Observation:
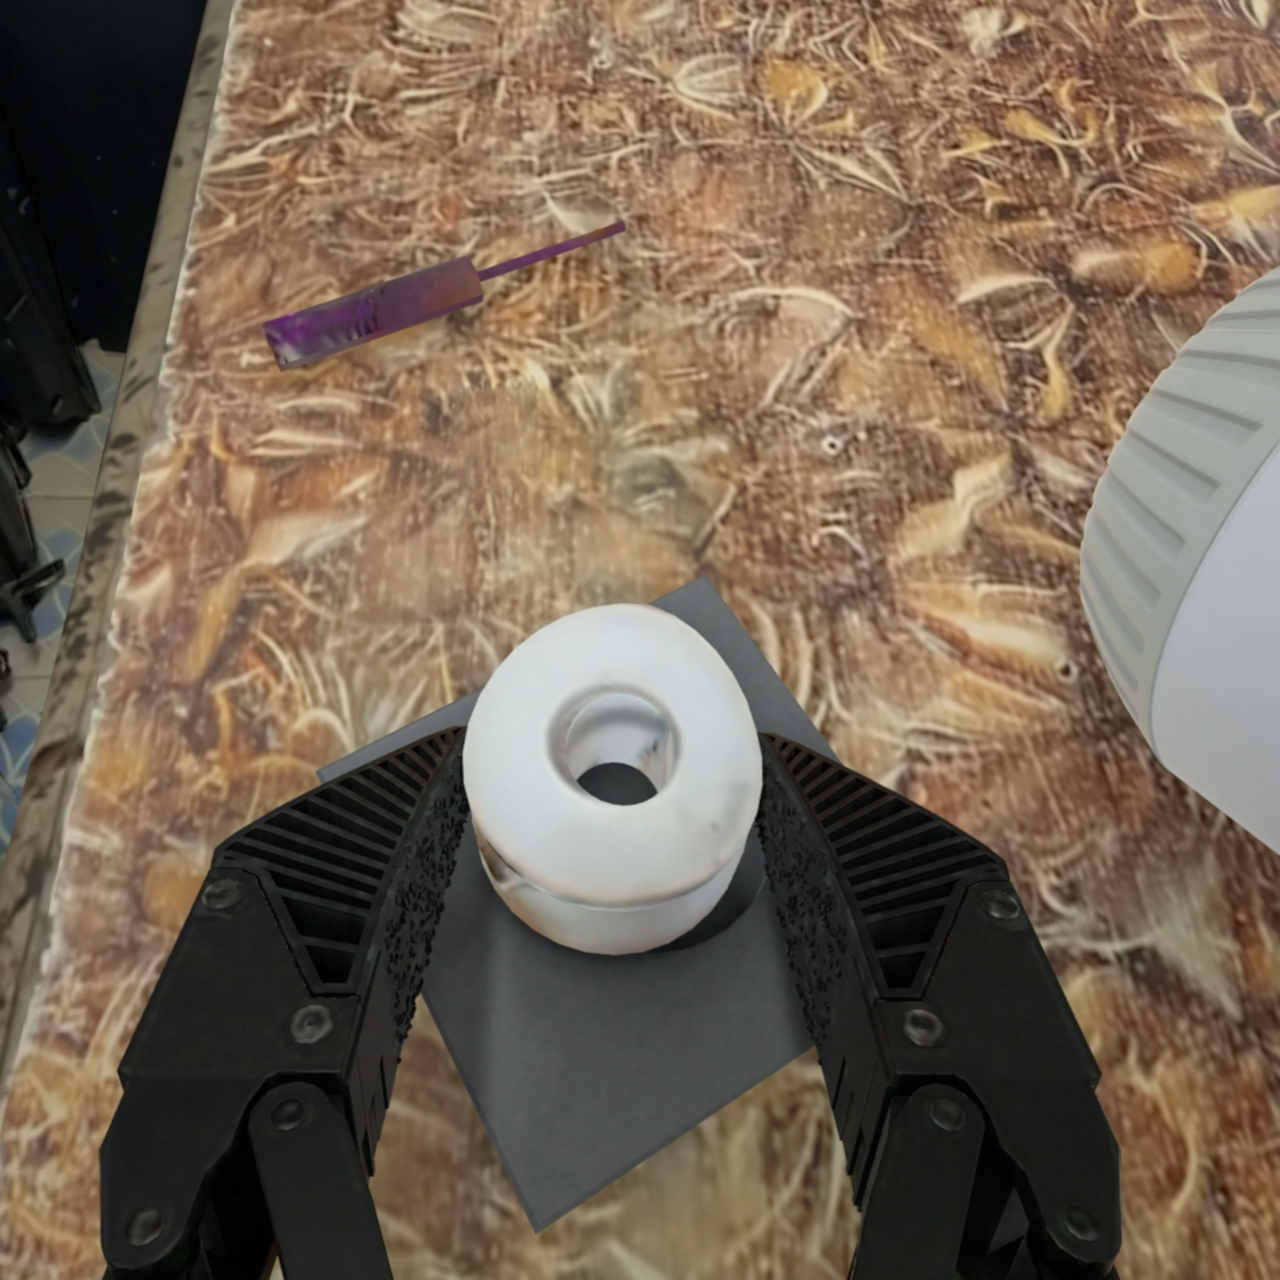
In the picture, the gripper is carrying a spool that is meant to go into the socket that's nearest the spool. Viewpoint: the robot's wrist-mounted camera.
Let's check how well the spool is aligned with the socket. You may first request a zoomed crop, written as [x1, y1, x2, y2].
[310, 530, 960, 1180]
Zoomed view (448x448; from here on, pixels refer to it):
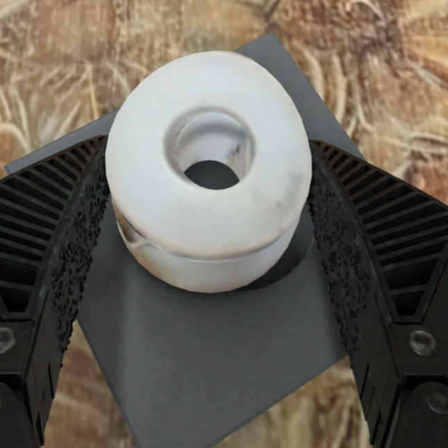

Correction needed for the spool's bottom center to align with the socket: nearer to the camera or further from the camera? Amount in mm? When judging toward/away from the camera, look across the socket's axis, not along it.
further, 2 mm

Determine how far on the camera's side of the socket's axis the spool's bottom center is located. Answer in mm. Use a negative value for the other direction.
+2

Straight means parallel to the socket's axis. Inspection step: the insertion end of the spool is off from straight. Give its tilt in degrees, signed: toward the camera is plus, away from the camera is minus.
2°

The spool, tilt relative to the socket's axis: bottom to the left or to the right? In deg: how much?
left, 1°

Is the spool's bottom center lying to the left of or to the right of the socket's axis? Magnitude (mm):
left, 7 mm

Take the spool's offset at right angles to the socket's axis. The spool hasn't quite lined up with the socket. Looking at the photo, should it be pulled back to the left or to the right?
It should be pulled back to the right.
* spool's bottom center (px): (210, 191)
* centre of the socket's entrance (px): (235, 191)
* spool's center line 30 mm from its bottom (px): (214, 147)
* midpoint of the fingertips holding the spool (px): (208, 142)
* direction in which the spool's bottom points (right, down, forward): [-0.06, 0.50, 0.87]
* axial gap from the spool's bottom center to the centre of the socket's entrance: 5 mm
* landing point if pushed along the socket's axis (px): (210, 197)
